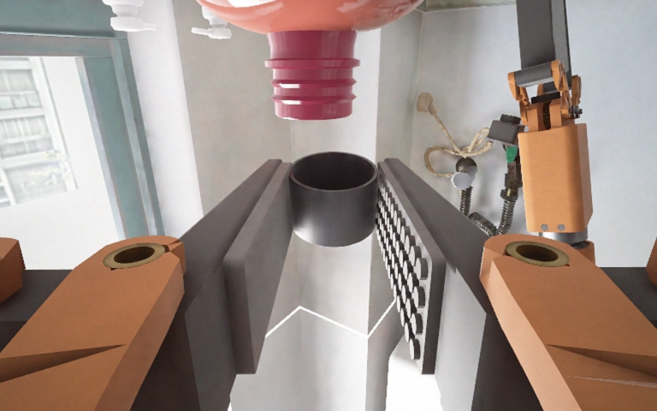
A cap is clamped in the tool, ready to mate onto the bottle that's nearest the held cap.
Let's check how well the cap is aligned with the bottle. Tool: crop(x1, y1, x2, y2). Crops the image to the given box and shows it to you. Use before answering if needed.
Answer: crop(200, 30, 430, 260)
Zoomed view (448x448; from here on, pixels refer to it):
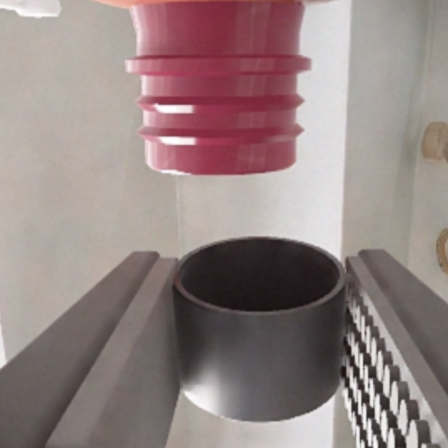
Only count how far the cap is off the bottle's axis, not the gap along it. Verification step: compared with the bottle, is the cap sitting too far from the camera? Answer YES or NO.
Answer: NO
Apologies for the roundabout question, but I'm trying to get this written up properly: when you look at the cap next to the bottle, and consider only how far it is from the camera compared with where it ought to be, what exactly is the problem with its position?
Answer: It's too close to the camera
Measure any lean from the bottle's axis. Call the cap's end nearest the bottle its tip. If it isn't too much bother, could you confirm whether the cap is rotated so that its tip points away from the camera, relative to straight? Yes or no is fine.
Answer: No
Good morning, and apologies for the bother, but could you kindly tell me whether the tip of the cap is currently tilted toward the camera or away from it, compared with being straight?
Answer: Toward
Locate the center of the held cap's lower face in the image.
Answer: (259, 271)
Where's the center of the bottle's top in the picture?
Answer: (221, 165)
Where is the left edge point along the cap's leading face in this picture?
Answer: (169, 272)
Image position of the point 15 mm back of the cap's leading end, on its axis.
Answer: (258, 357)
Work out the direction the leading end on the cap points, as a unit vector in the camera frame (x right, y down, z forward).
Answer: [0.00, -0.85, -0.53]
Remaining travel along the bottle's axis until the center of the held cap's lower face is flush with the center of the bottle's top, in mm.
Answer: 14.4 mm
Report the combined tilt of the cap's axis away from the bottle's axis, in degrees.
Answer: 11 degrees
